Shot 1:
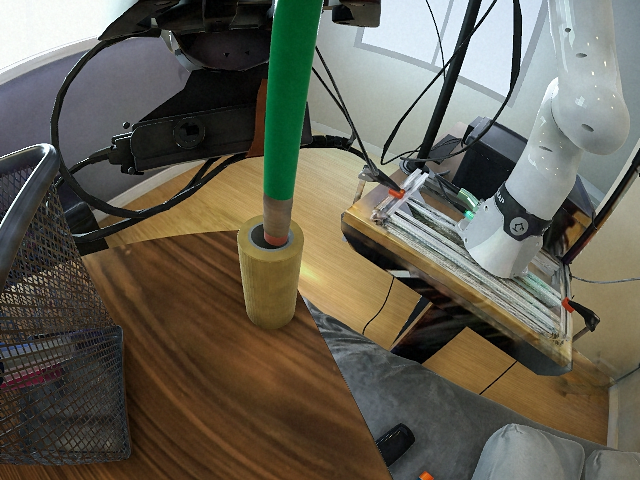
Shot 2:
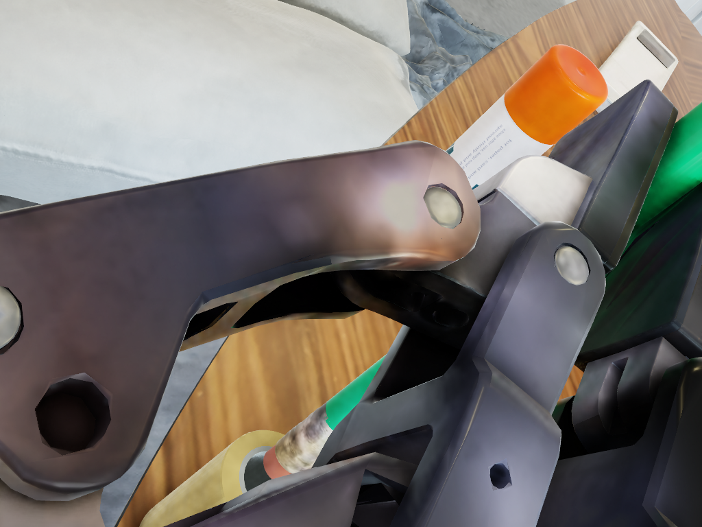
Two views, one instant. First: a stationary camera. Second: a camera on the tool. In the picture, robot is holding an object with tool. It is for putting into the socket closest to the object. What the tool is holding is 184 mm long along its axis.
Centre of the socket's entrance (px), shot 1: [270, 235]
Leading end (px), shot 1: [275, 238]
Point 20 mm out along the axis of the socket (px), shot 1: [271, 193]
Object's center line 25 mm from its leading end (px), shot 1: [279, 191]
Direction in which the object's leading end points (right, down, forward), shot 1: [-0.17, 0.58, 0.79]
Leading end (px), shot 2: [276, 467]
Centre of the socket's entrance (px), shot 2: [272, 483]
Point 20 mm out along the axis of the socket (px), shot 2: [315, 453]
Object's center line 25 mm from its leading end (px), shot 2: [339, 418]
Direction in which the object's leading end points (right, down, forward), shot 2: [-0.60, 0.57, 0.56]
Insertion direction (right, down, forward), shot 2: [-0.53, 0.51, 0.68]
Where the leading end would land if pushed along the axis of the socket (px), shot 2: [274, 469]
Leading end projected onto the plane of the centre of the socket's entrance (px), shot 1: [275, 240]

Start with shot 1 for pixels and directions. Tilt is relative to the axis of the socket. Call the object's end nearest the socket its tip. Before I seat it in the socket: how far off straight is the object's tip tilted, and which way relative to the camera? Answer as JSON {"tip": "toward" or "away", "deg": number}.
{"tip": "away", "deg": 8}

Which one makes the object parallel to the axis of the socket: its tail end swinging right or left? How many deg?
1° left

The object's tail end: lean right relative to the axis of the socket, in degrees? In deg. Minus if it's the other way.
1

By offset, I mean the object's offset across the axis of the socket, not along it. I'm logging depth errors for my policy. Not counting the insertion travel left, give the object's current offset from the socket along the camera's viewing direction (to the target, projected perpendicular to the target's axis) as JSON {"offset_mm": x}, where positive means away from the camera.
{"offset_mm": -2.7}

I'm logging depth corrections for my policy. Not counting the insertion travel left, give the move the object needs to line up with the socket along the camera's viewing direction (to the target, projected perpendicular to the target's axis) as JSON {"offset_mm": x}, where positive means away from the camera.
{"offset_mm": 2.7}

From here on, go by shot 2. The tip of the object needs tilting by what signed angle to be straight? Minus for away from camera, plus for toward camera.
-8°

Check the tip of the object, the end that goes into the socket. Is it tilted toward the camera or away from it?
Toward the camera
